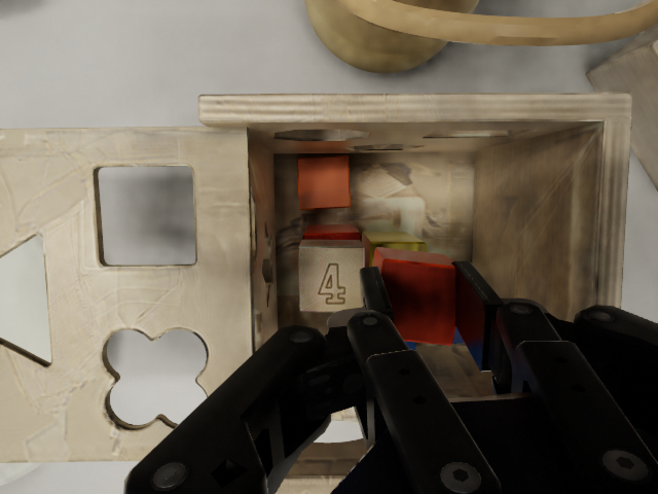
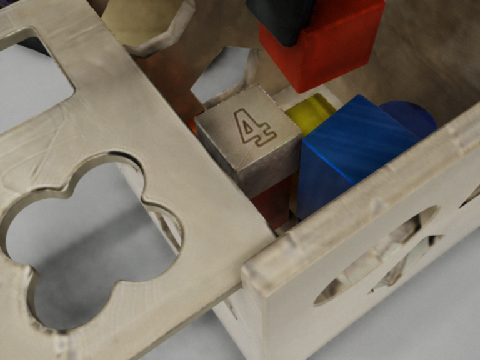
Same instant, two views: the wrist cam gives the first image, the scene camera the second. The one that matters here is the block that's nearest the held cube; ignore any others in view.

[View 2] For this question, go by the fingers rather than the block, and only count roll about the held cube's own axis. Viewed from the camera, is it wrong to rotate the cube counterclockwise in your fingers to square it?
No
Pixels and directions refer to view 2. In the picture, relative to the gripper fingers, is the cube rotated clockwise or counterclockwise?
It's rotated clockwise.
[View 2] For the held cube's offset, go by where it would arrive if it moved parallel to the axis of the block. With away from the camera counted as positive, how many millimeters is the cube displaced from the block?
-1.3 mm
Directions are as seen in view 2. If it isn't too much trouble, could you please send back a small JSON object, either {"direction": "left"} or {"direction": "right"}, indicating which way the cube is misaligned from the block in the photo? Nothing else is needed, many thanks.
{"direction": "left"}
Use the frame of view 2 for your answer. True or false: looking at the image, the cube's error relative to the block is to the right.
False
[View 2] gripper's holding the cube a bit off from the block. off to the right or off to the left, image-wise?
to the left
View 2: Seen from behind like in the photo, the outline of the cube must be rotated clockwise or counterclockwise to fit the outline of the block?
counterclockwise
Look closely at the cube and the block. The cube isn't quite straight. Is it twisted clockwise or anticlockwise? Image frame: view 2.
clockwise
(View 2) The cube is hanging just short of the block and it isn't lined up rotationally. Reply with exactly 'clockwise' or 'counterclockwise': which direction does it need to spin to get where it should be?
counterclockwise
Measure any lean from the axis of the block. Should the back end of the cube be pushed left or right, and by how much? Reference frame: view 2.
Left, 2°
